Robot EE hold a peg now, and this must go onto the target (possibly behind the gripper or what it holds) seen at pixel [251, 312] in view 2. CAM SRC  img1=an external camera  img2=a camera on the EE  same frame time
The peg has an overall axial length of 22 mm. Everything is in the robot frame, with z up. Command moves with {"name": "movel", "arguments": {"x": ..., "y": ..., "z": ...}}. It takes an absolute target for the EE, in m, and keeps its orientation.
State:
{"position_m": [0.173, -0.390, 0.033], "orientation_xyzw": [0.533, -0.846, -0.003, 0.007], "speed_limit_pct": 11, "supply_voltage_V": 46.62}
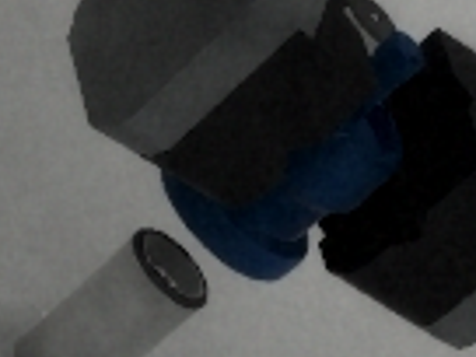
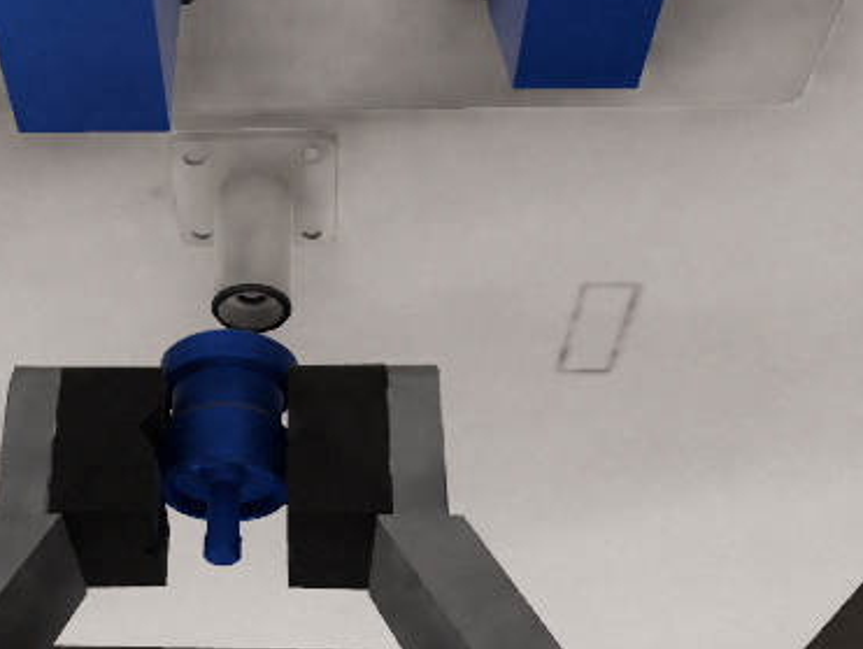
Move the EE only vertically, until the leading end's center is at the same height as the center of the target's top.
{"name": "movel", "arguments": {"x": 0.173, "y": -0.390, "z": 0.029}}
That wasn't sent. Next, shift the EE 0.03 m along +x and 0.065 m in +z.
{"name": "movel", "arguments": {"x": 0.203, "y": -0.390, "z": 0.098}}
